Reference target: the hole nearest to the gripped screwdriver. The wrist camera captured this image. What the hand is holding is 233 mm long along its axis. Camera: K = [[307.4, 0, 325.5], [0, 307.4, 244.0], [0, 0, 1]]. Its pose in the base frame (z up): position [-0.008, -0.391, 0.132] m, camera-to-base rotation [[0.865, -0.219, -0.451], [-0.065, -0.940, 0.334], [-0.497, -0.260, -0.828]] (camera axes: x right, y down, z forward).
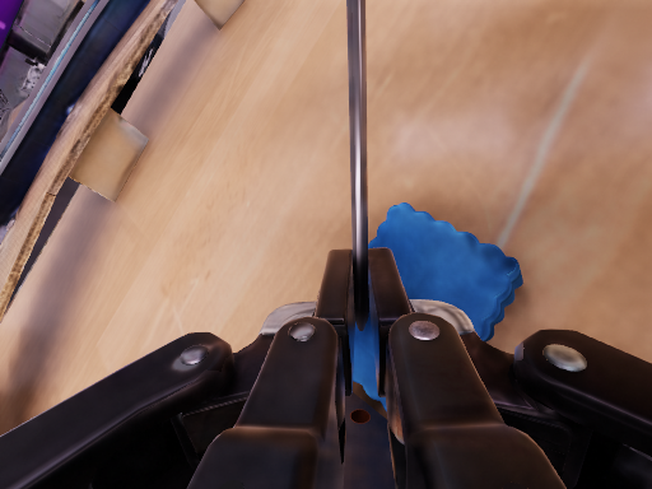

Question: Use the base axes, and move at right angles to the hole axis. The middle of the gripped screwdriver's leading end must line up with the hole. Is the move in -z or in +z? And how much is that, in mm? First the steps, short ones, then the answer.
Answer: Move right ≈ 0.2 mm, along [0.91, -0.12, -0.40]
Move away from the camera ≈ 2.0 mm, along [-0.29, 0.49, -0.82]
z: 0.2 × -0.4 + 2.0 × -0.82 = -1.7 mm
Final answer: 1.7 mm -z
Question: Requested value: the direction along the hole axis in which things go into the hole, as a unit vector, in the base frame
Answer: [-0.30, -0.86, -0.41]
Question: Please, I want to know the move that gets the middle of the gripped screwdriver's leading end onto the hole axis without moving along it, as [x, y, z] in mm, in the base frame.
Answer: [-0.4, 1.0, -1.7]
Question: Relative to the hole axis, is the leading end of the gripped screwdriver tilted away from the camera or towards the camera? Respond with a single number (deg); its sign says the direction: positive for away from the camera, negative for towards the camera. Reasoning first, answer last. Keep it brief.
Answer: If it were straight, the gripped screwdriver would be seen about 64° from end-on
It's seen about 59° from end-on
Its back end leans 64 - 59 = 5° towards the camera, so its leading end points away from the camera
Final answer: +5
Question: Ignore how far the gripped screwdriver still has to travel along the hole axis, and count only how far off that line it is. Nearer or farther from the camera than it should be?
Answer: nearer
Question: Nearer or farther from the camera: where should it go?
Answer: farther
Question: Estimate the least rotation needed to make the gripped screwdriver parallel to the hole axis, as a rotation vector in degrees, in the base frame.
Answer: [-5, 2, 0]
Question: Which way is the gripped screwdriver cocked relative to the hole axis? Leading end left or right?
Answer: Right
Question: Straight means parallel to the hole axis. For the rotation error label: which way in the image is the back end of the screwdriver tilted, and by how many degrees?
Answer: Left, 3°
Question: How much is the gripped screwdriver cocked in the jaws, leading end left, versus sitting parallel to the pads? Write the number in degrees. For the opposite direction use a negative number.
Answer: 0
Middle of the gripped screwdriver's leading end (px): (361, 329)
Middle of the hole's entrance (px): (360, 416)
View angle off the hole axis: 51°
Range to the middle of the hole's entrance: 11.8 cm
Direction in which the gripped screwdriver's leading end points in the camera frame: [0.06, 0.96, 0.26]
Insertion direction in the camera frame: [0.00, 0.98, 0.18]
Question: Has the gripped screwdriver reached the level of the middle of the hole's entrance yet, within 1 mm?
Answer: No
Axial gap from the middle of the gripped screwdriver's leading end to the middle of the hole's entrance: 31.8 mm
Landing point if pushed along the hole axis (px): (359, 420)
